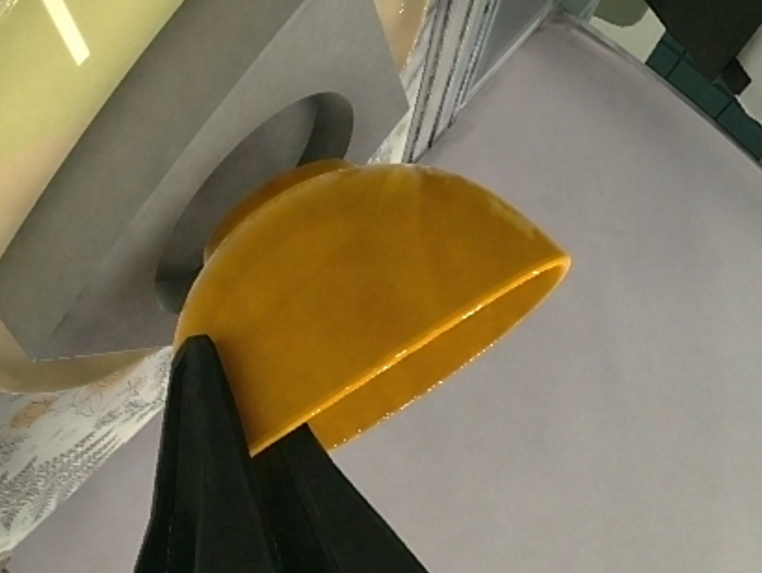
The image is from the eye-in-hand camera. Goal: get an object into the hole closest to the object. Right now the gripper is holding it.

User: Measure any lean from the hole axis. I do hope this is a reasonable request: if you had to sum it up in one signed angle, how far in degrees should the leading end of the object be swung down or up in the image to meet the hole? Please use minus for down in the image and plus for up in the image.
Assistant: -14.8°
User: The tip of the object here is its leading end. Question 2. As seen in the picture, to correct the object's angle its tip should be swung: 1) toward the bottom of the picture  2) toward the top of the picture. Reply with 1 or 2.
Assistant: 1
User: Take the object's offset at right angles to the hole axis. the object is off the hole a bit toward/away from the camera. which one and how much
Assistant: toward, 5 mm
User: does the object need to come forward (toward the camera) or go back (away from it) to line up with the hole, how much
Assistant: back, 5 mm
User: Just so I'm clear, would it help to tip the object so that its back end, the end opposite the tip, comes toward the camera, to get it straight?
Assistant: No
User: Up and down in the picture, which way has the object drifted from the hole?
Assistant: Up
